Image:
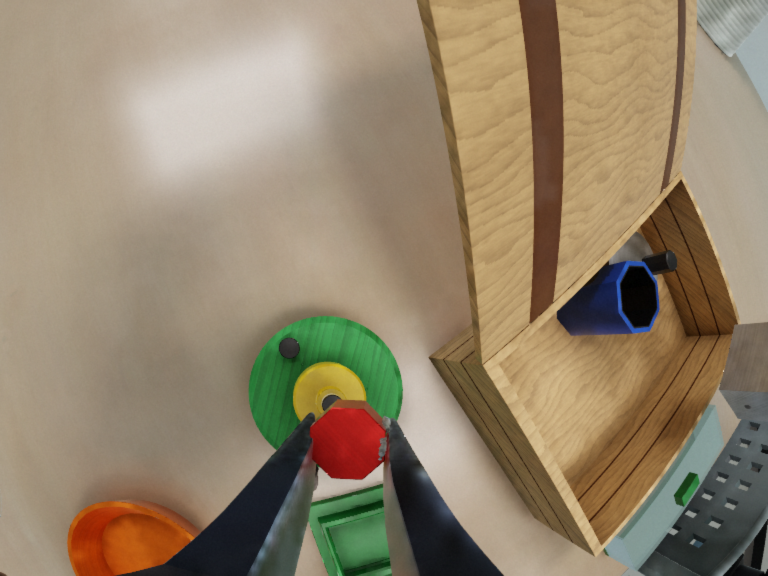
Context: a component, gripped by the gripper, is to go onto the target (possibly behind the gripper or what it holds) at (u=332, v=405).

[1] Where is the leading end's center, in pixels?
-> [350, 431]
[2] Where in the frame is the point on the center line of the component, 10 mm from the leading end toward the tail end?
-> [348, 440]
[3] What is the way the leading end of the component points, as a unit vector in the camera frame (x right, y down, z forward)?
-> [-0.02, 0.14, 0.99]
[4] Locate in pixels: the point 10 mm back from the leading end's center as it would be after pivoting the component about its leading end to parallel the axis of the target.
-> [356, 440]
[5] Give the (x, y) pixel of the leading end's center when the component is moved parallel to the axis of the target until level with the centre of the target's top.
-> [339, 412]
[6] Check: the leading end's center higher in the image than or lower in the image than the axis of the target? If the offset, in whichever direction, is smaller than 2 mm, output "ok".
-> lower
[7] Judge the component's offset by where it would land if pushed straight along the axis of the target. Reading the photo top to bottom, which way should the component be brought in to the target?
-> Toward the top
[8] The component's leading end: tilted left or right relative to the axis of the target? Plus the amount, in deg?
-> 11.9 degrees right
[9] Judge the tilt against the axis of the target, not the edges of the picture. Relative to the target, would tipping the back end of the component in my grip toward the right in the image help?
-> Yes
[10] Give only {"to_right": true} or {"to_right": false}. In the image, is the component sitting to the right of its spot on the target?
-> {"to_right": true}
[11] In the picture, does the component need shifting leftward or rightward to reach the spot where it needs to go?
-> It needs shifting leftward.
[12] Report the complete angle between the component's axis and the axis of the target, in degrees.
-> 11.9
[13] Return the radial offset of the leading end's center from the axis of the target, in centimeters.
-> 0.37
